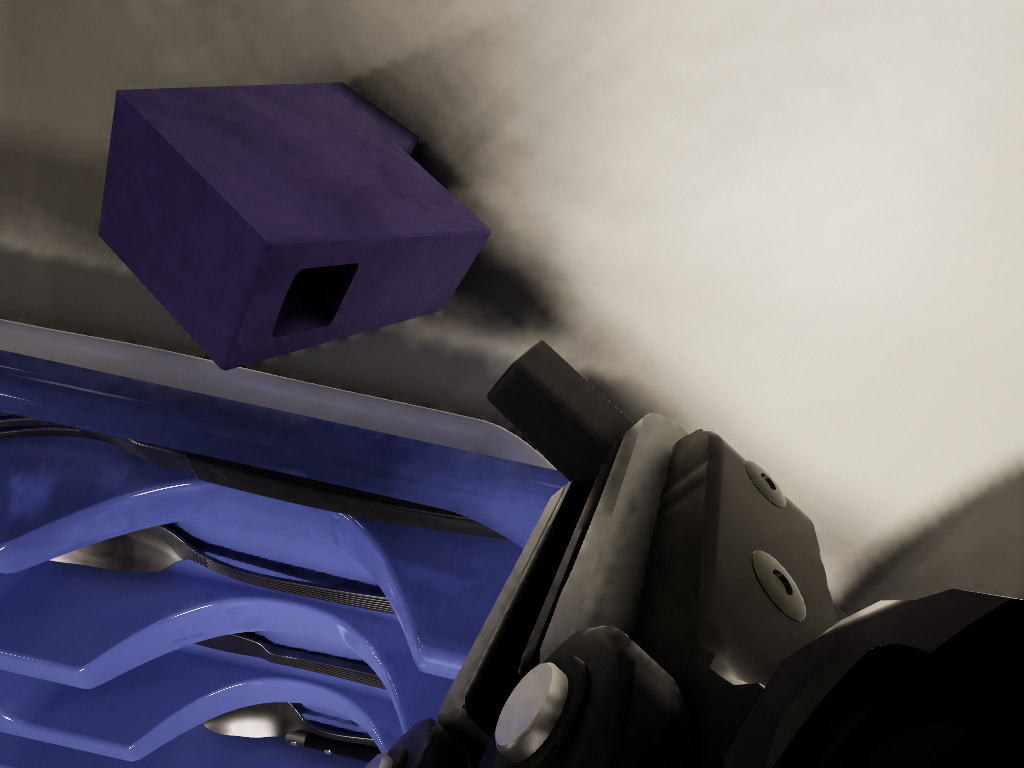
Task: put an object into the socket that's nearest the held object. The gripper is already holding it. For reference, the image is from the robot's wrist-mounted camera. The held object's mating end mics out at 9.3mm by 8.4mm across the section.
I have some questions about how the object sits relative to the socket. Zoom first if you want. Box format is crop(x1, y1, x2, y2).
crop(160, 60, 640, 540)
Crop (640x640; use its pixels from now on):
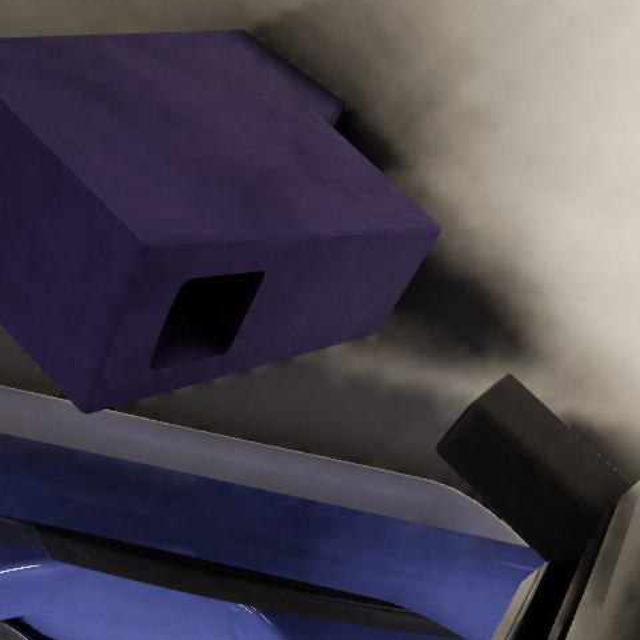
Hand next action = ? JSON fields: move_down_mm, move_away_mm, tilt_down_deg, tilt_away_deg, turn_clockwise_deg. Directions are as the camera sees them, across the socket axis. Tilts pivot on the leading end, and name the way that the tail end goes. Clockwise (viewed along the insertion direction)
{"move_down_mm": 12.0, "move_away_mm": -6.8, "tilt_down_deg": 1, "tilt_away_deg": -5, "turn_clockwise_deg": 9}
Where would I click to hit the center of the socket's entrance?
(207, 320)
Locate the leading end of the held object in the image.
(470, 410)
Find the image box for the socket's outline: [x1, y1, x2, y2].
[144, 270, 267, 373]
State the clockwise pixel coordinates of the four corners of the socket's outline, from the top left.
(181, 279), (267, 270), (227, 352), (144, 373)
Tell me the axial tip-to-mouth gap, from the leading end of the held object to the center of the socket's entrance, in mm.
23 mm
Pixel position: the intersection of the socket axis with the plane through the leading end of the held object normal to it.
(374, 489)
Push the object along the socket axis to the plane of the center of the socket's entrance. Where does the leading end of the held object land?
(316, 262)
